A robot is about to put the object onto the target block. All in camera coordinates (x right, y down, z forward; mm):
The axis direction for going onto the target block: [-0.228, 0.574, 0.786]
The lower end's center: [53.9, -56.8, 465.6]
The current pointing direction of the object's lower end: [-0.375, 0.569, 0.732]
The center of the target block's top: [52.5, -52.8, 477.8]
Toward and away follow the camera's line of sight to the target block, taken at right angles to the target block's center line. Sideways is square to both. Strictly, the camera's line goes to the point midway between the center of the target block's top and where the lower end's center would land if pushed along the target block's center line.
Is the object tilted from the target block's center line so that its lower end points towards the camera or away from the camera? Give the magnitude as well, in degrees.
5° towards
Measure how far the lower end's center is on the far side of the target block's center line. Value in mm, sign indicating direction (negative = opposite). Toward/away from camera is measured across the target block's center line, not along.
-4
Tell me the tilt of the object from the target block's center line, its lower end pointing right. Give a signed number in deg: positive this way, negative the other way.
-8
